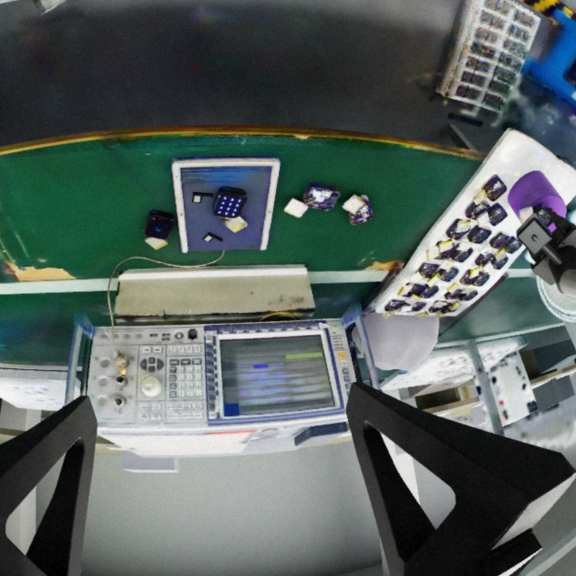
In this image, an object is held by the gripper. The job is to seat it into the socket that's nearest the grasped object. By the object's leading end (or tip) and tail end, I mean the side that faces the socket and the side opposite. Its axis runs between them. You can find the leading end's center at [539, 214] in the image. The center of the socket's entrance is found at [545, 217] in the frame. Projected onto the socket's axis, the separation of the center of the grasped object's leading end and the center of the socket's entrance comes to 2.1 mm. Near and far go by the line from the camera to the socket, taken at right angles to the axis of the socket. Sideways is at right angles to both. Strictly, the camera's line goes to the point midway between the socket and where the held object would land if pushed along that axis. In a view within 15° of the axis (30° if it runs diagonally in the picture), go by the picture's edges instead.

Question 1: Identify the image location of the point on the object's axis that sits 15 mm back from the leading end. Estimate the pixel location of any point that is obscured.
[543, 220]
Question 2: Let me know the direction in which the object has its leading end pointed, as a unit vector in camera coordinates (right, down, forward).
[0.24, -0.75, 0.62]
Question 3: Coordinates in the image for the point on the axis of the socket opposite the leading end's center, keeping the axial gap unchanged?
[545, 218]
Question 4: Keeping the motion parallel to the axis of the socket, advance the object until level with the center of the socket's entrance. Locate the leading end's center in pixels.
[539, 214]
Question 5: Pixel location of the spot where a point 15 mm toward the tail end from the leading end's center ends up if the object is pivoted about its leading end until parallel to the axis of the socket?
[543, 220]
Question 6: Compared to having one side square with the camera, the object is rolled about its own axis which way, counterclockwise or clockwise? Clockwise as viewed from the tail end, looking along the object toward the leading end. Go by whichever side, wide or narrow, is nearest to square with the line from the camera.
Counterclockwise
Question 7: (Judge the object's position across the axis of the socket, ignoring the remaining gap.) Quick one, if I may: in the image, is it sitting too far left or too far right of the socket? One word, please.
left
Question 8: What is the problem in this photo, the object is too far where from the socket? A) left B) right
A
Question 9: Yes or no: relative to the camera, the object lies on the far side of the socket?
No
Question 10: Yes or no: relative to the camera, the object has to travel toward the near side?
No
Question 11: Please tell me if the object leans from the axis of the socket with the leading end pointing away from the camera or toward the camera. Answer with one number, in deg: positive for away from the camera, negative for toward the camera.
2.3
